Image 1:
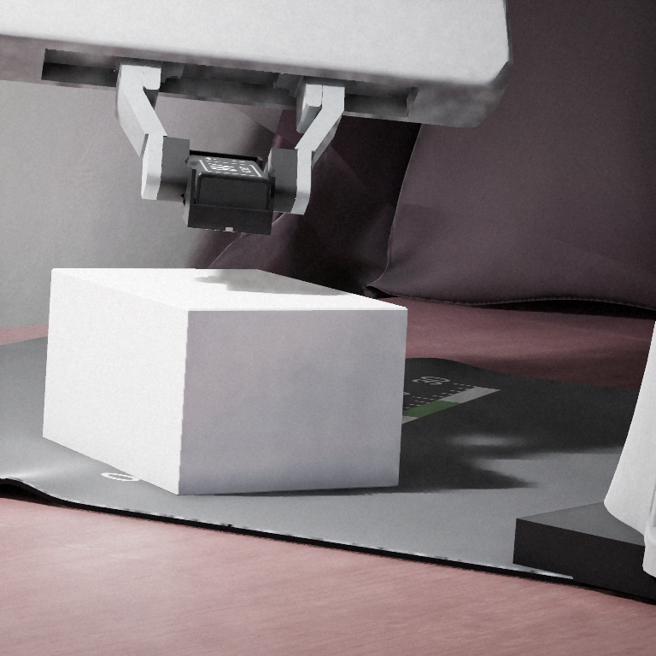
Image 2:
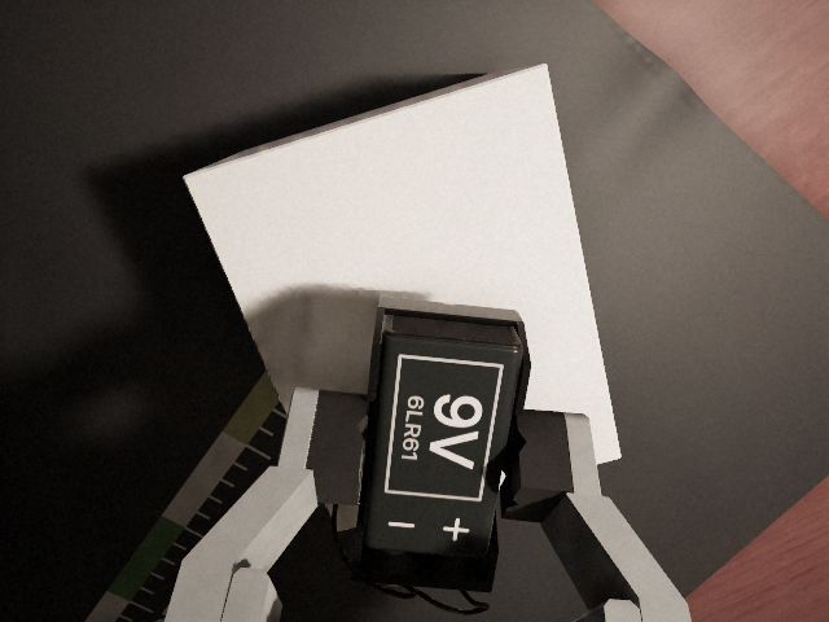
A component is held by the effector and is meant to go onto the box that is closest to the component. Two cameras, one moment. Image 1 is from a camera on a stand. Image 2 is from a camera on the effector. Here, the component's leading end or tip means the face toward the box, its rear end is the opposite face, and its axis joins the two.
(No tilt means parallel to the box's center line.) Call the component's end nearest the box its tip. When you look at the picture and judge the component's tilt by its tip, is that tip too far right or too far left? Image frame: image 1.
The tip is too far left.
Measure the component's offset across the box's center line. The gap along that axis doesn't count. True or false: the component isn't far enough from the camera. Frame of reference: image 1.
False
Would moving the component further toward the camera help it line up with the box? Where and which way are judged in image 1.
Yes
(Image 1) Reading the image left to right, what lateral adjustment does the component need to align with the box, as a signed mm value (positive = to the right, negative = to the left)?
+3 mm
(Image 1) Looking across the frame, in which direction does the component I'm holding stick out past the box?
To the left.
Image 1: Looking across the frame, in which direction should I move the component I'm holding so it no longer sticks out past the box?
To the right.
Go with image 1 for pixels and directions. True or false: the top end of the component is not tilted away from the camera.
True
